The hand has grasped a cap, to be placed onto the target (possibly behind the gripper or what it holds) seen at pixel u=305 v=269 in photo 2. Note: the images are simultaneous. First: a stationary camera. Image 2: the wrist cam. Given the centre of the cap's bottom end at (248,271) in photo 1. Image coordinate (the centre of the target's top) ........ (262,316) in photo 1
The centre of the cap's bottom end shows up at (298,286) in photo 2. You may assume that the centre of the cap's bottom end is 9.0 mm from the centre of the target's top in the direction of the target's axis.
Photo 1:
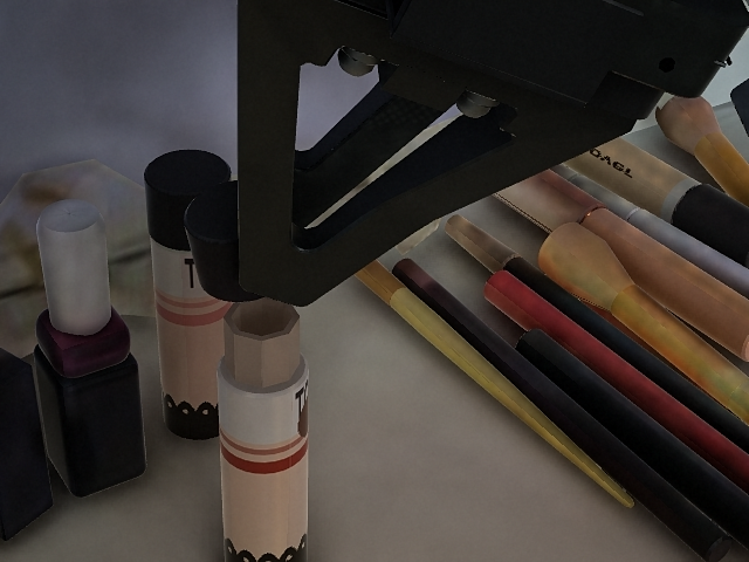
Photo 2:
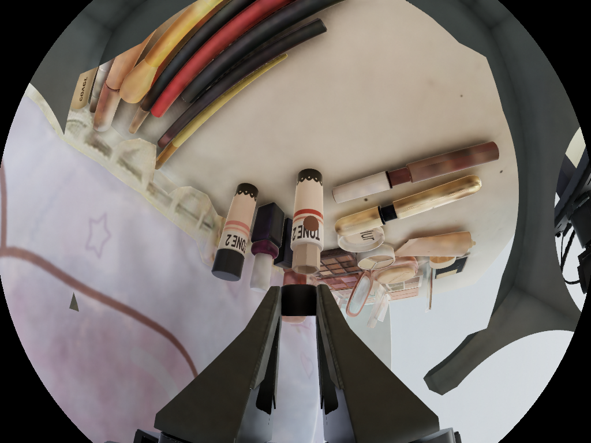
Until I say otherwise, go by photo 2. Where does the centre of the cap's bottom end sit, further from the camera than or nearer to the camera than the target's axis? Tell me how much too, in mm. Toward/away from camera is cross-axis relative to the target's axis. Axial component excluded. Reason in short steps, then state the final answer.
Photo 2: leading end at (298,286), target at (305,269)
Photo 1: leading end at (248,271), target at (262,316)
Let g be the gap along the axis, d the offset away from photo 2's camera, and s the offset to the right in photo 2
s ≈ -3.2 mm
In photo 2 it looks 9.3 mm out along the axis: 0.93 g + 0.36 d + 0.01 s = 9.3
In photo 1 it looks -2.6 mm across the axis (right is positive): -1.0 d - 0.02 s = -2.6
Solving: g = 9.0 mm, d = 2.7 mm
Answer: Further, 2.7 mm
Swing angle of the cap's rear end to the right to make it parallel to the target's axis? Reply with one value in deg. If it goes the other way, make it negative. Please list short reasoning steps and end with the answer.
Leading end at (298,286)
10 mm back along its center line: (298,304)
If it were straight, that would be at (297,304)
The difference has a component of 1.3 px to the right
At about 1.91 px/mm, that's 1.3 / 1.91 = 0.7 mm
Its rear end leans asin(0.7 / 10) = 4° that way, so its leading end points to the left
Answer: -4
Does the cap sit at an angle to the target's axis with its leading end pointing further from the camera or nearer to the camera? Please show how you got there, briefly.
If it were straight, the cap would be seen about 73° from end-on
It's seen about 82° from end-on
Its rear end leans 82 - 73 = 9° further from the camera, so its leading end points nearer to the camera
Answer: Nearer
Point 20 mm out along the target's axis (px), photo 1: (260,235)
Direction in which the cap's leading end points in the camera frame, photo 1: [0.12, 0.75, 0.65]
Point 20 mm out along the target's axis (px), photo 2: (303,305)
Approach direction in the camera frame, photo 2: [0.07, -0.82, 0.57]
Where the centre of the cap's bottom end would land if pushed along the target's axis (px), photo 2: (299,271)
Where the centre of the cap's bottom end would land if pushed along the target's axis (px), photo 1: (249,307)
